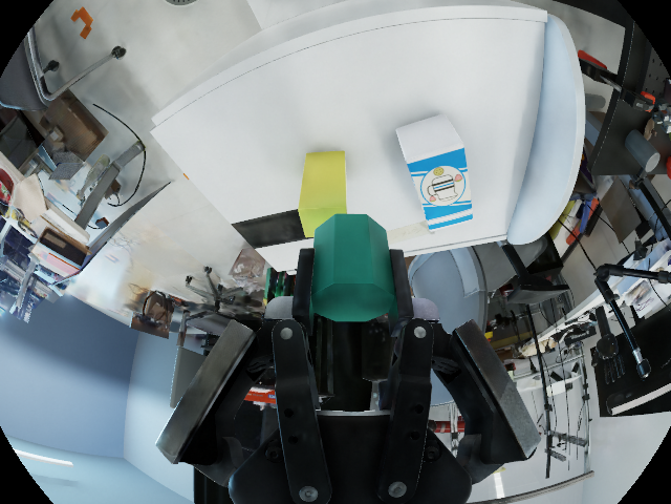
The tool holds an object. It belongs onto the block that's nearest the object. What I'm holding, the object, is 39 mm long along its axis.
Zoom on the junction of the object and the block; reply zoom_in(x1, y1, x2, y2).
zoom_in(260, 150, 470, 360)
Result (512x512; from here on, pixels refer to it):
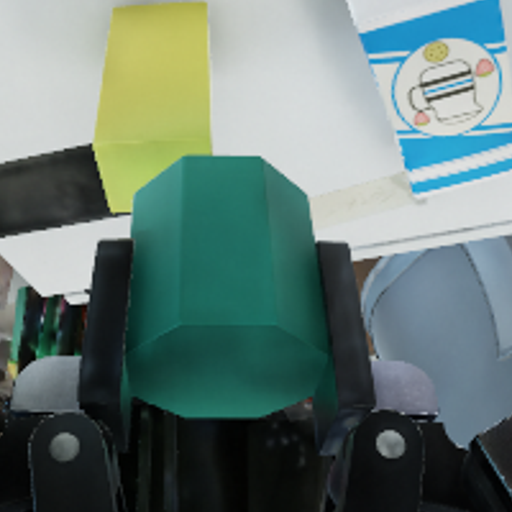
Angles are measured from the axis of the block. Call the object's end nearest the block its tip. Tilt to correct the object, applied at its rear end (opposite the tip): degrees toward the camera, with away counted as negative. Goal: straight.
-5°
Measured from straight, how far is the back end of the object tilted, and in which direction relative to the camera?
5°, toward the camera
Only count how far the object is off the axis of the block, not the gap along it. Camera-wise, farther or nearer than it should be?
Nearer
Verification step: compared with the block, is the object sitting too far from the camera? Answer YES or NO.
NO
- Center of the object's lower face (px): [221, 216]
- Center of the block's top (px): [157, 179]
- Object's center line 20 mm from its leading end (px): [223, 292]
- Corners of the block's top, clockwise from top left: [90, 144], [212, 138], [215, 210], [110, 214]
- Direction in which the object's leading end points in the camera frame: [0.01, -0.78, 0.62]
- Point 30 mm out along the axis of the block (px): [152, 278]
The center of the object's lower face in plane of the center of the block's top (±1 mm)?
No
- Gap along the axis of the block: 23.8 mm
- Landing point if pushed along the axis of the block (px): [218, 137]
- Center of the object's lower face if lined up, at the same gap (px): [153, 256]
